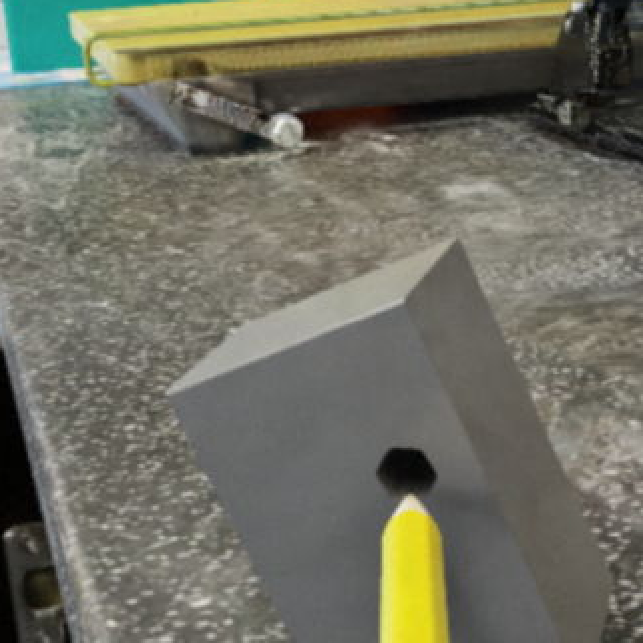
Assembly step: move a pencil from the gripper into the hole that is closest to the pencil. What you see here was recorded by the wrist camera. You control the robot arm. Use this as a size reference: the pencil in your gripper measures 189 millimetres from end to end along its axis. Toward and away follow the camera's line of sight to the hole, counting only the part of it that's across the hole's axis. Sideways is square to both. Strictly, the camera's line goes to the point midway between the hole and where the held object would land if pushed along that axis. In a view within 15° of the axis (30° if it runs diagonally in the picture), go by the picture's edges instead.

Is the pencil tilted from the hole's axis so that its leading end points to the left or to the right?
Left

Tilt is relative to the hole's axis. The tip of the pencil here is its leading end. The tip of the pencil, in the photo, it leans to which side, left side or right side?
left

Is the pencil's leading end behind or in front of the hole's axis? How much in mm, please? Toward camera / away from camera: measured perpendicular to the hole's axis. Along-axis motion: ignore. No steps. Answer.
1.8 mm behind

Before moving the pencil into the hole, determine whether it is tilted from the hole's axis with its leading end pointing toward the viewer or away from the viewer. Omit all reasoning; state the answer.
Away
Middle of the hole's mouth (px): x=406, y=474
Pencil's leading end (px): x=410, y=492
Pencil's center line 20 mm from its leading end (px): x=412, y=555
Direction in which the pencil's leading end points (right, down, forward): [-0.01, -0.31, 0.95]
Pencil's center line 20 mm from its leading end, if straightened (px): x=371, y=558
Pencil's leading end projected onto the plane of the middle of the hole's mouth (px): x=411, y=490
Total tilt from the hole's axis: 14.8°
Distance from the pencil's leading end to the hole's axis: 2.5 mm
